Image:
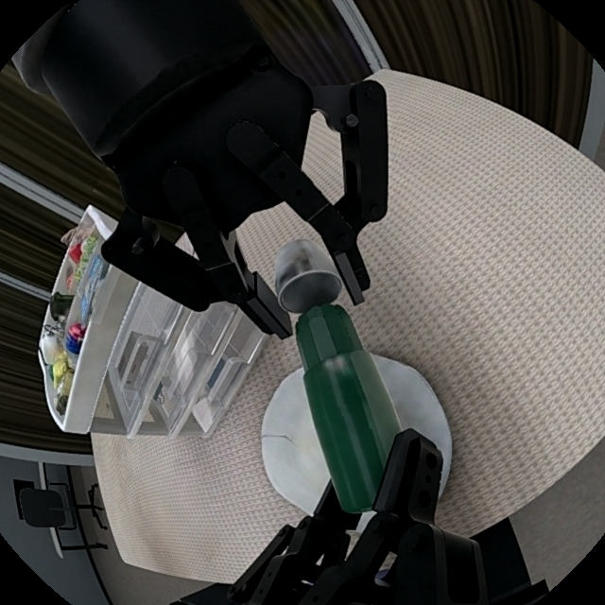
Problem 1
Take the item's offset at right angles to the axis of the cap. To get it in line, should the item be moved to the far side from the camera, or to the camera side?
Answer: To the camera side, 7.6 mm.
